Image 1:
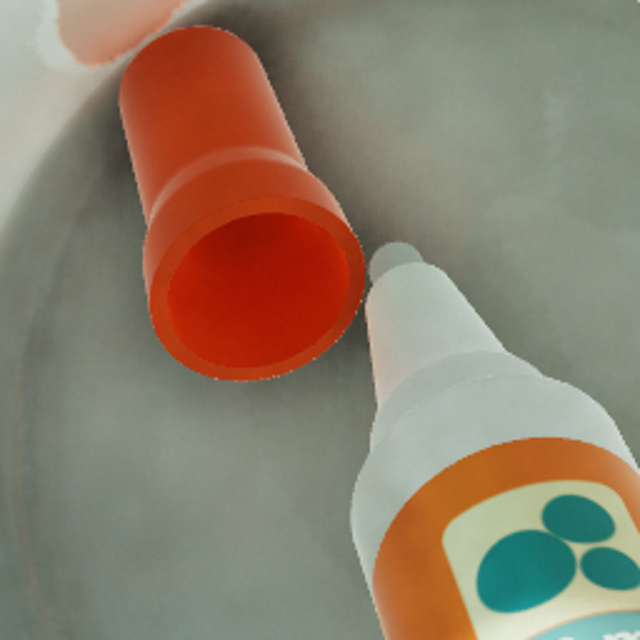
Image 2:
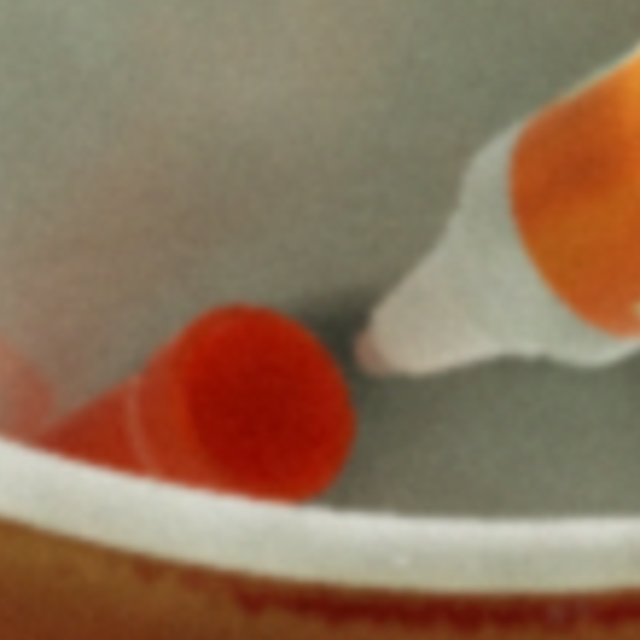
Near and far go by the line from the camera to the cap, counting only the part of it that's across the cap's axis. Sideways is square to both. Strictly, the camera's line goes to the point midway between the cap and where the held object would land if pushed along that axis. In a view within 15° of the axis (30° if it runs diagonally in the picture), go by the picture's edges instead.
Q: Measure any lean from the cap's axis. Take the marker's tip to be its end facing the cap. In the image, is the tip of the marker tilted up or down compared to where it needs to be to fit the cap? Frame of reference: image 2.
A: down
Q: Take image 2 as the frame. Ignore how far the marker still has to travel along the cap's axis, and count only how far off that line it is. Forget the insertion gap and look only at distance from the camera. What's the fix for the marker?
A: Move it toward the camera.
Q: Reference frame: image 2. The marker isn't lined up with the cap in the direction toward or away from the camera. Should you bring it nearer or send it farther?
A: Nearer
